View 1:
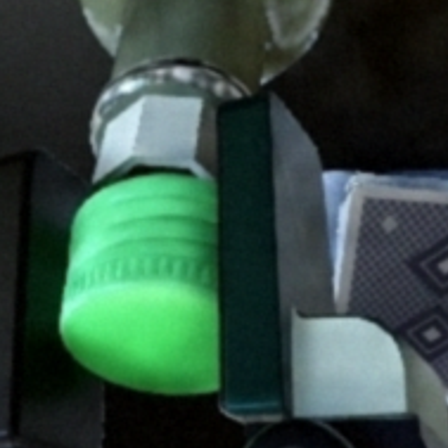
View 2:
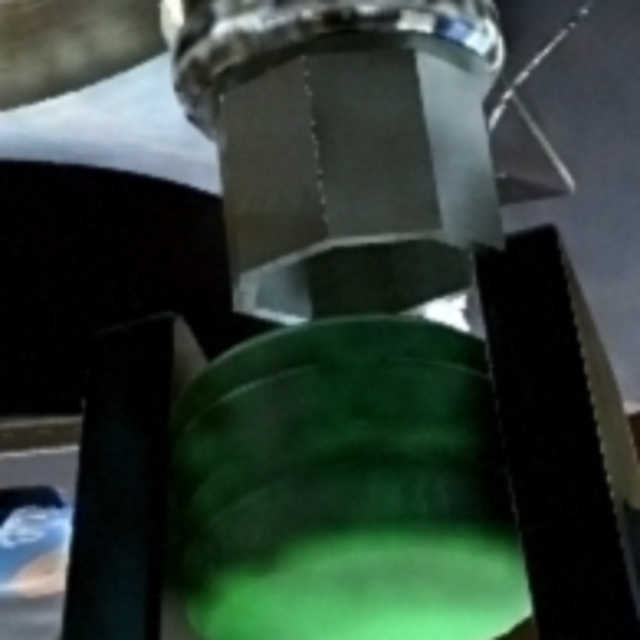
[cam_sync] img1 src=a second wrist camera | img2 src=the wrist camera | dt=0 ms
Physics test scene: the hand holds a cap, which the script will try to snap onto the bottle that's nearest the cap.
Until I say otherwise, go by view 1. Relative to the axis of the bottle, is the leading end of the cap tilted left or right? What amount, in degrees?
left, 3 degrees
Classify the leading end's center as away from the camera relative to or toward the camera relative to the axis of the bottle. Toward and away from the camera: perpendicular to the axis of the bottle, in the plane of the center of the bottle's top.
toward
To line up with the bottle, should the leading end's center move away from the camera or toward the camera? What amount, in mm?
away, 3.9 mm
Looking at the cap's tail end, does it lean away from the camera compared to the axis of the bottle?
yes
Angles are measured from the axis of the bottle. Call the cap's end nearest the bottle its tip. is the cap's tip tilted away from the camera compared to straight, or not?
no
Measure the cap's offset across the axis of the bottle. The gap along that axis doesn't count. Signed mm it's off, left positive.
-2.0 mm
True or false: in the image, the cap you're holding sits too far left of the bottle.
False
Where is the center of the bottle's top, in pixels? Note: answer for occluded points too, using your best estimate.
(162, 214)
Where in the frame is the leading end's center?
(174, 230)
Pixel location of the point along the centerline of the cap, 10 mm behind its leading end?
(168, 296)
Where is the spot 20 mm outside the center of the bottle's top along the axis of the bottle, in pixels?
(143, 321)
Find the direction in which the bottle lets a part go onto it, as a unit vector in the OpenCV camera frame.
[0.16, -0.60, 0.78]
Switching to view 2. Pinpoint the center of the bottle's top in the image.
(369, 281)
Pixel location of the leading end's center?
(343, 392)
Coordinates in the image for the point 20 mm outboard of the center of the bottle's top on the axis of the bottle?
(407, 554)
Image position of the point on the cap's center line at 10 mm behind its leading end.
(359, 518)
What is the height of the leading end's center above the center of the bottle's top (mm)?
7.1 mm
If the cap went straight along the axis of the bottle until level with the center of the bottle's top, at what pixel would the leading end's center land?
(331, 300)
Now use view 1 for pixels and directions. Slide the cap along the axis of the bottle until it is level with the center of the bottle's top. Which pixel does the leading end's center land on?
(180, 194)
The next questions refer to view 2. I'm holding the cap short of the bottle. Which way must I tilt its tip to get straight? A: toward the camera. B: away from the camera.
A
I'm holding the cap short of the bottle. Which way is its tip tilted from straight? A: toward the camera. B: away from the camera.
B
